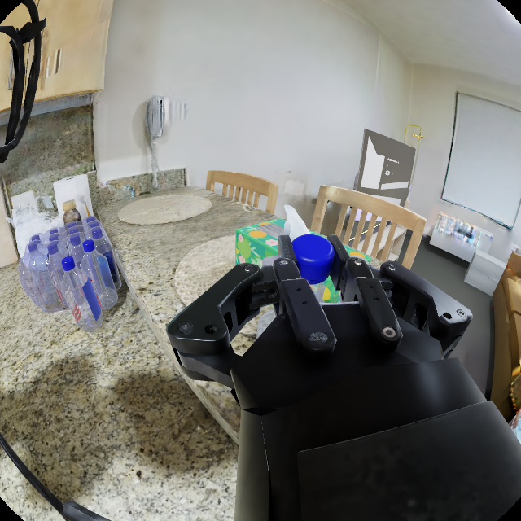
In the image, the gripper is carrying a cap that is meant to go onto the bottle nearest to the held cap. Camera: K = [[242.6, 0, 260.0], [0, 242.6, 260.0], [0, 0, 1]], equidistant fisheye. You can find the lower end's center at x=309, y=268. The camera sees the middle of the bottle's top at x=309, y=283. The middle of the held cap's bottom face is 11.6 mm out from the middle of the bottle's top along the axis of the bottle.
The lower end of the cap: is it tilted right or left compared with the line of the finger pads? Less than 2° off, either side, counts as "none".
none

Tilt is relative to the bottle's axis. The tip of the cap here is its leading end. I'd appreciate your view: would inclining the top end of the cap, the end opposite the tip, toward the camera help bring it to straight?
No

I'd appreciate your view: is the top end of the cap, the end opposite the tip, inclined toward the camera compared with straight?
Yes

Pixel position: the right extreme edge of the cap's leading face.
x=329, y=272

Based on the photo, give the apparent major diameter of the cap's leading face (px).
42

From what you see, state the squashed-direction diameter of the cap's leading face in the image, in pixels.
30

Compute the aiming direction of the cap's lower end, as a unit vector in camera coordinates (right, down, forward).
[0.02, 0.72, 0.69]

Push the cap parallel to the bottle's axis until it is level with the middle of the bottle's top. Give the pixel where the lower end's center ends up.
x=306, y=282

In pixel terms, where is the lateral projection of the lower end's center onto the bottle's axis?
x=311, y=269

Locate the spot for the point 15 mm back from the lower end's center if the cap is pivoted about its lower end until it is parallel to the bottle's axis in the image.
x=312, y=249
